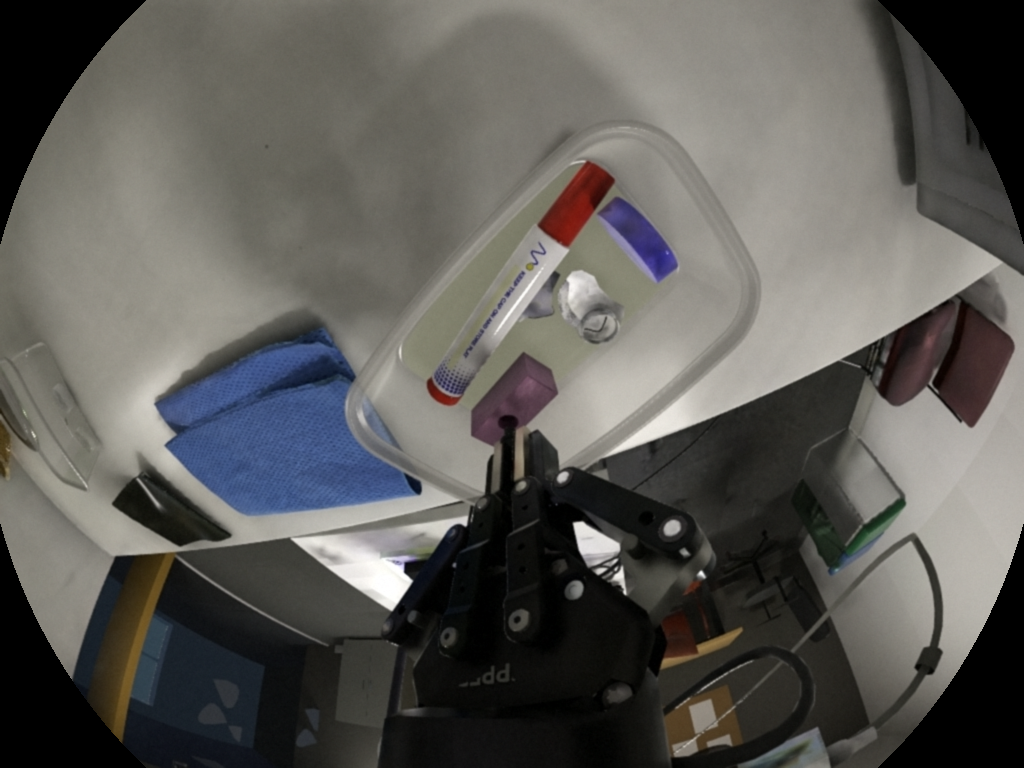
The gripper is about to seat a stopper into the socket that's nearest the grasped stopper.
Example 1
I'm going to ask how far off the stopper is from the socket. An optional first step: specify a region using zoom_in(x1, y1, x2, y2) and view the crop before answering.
zoom_in(460, 360, 560, 460)
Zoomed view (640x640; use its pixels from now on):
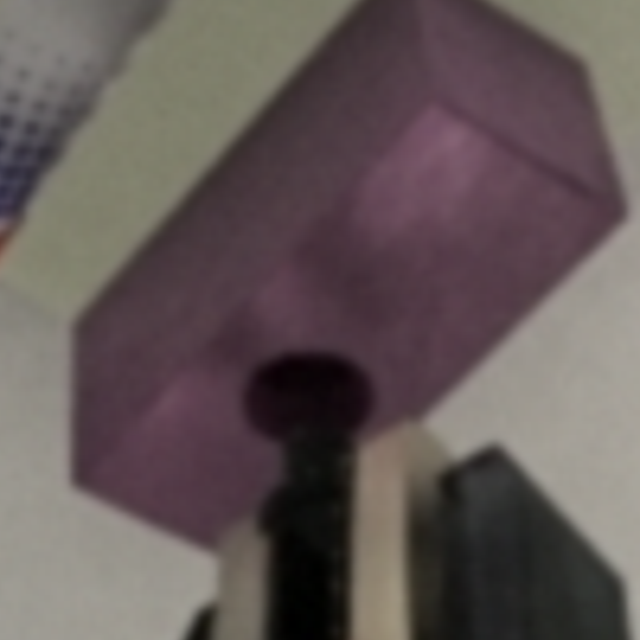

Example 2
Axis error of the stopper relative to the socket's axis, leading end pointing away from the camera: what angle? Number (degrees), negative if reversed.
+3
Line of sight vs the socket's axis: 42°
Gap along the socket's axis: 9.8 mm
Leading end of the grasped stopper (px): [317, 451]
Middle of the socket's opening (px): [308, 401]
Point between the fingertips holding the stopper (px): [393, 542]
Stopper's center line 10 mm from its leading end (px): [328, 536]

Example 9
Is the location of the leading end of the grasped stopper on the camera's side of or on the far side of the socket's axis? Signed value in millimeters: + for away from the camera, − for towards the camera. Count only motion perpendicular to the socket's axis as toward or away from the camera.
-3.5

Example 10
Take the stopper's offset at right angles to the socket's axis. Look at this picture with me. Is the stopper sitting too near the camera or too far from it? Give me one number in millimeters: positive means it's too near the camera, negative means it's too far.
+3.5 mm
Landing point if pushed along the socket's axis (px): [309, 368]
